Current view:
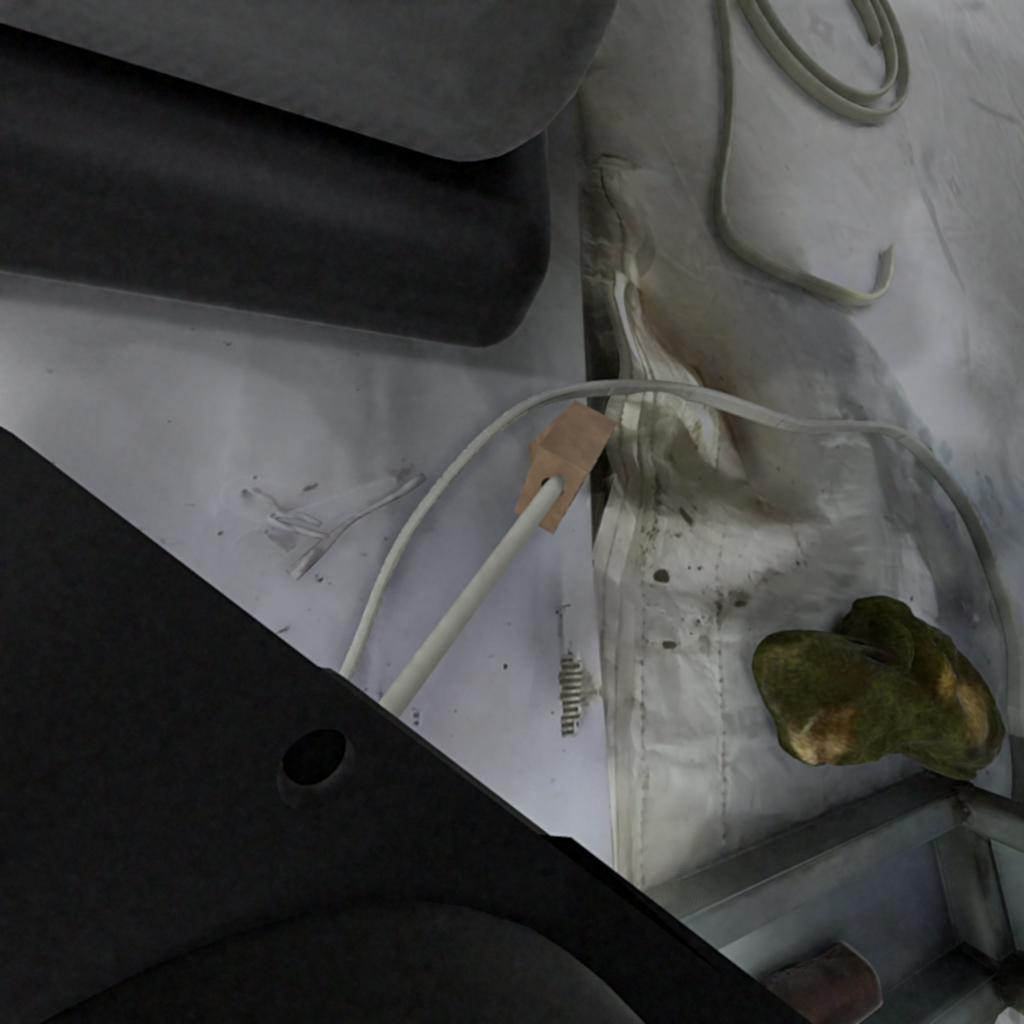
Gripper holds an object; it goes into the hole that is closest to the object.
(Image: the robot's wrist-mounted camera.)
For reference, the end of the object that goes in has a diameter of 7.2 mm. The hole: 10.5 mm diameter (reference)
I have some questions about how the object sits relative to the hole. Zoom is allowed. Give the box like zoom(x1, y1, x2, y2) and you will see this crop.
zoom(520, 450, 620, 550)
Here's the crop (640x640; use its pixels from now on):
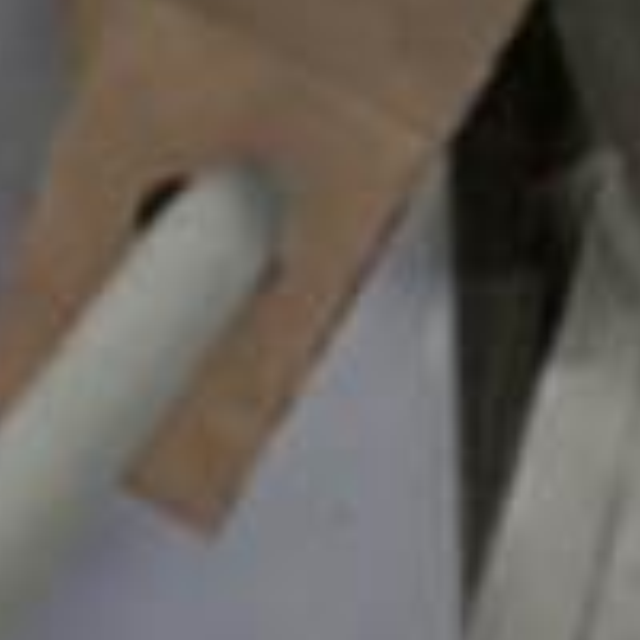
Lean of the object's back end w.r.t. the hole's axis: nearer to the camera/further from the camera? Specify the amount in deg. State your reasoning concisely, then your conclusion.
If it were straight, the object would be seen about 45° from end-on
It's seen about 54° from end-on
Its back end leans 54 - 45 = 9° further from the camera, so its leading end points nearer to the camera
Answer: further, 9°
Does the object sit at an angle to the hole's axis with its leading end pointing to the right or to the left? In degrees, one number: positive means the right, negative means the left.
2
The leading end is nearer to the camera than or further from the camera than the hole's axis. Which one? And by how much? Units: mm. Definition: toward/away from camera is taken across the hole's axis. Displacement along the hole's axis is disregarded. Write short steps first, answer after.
Leading end at (264, 173), hole at (207, 241)
Gap along the axis ≈ 0.7 mm
Pushed straight in, it lands at (269, 166)
Its miss has a component of 96.9 px nearer to the camera
Scale that way ≈ 10.98 px/mm
Offset = 96.9 / 10.98 = 8.8 mm
Answer: nearer, 8.8 mm
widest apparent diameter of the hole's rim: 160 px
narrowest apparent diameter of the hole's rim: 109 px
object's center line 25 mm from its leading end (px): (52, 459)
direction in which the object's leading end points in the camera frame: [0.54, -0.70, 0.46]
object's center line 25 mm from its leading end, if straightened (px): (86, 439)
